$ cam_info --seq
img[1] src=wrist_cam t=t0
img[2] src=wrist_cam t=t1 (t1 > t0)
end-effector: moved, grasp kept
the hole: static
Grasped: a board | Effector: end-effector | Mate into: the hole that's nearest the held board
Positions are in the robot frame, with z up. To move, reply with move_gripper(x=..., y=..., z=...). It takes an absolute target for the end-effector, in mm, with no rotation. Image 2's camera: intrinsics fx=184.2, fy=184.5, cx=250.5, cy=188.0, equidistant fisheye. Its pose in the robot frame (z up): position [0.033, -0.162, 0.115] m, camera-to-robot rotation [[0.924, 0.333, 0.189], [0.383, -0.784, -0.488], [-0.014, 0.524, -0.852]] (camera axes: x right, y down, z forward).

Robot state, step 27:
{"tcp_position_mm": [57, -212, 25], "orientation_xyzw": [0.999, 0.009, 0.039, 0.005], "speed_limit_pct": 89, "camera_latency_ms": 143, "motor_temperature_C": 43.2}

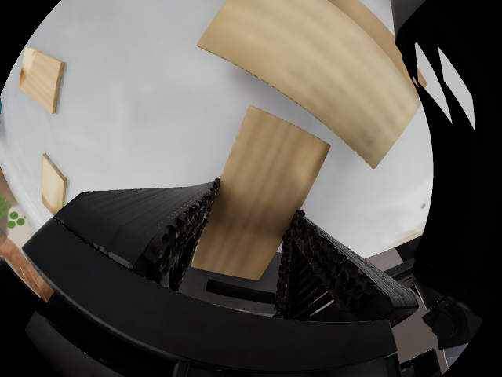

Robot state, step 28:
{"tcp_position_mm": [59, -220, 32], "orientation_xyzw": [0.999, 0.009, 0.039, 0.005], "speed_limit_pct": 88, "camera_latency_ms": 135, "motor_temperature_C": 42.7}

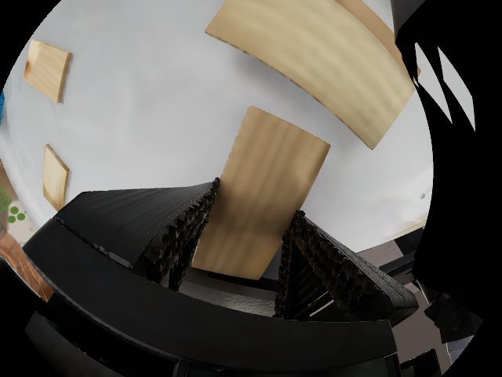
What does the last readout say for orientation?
[0.999, 0.009, 0.039, 0.005]
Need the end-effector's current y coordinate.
-220
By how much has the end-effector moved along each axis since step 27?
[2, -8, 7]
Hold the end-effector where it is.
move_gripper(x=59, y=-220, z=32)
